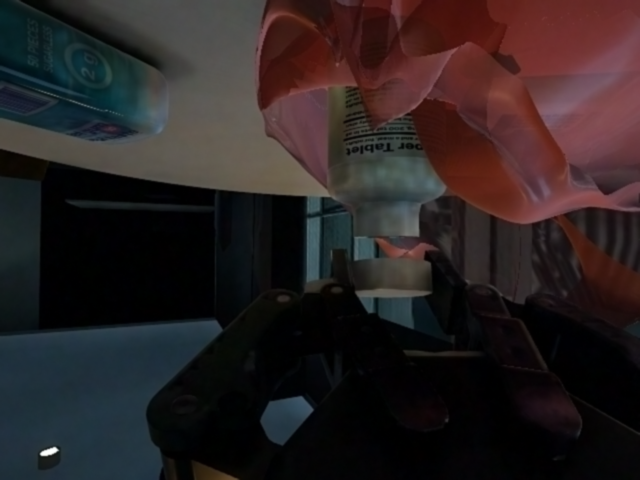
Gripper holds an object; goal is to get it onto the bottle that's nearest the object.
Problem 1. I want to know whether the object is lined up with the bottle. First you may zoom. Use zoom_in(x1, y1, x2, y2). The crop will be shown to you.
zoom_in(330, 180, 460, 310)
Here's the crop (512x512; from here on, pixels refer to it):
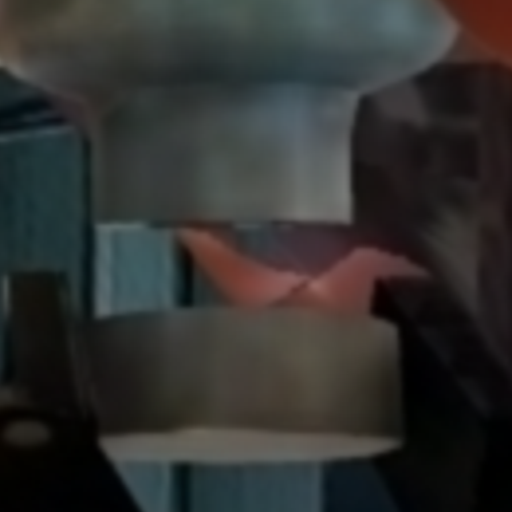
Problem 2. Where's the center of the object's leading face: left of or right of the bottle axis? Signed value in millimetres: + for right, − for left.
0.2
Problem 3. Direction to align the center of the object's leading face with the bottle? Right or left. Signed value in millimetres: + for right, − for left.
-0.2
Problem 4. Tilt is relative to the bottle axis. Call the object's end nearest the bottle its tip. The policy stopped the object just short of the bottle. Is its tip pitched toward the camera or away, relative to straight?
Its tip is pitched away from the camera.
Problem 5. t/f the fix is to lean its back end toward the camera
false
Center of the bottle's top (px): (219, 224)
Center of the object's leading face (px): (222, 337)
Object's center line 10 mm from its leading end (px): (224, 424)
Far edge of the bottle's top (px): (219, 227)
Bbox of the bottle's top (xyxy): [93, 221, 349, 227]
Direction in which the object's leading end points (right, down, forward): [0.01, -0.97, 0.23]
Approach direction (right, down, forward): [0.00, -1.00, 0.01]
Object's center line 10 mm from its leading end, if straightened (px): (222, 423)
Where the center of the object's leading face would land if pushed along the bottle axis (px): (221, 223)
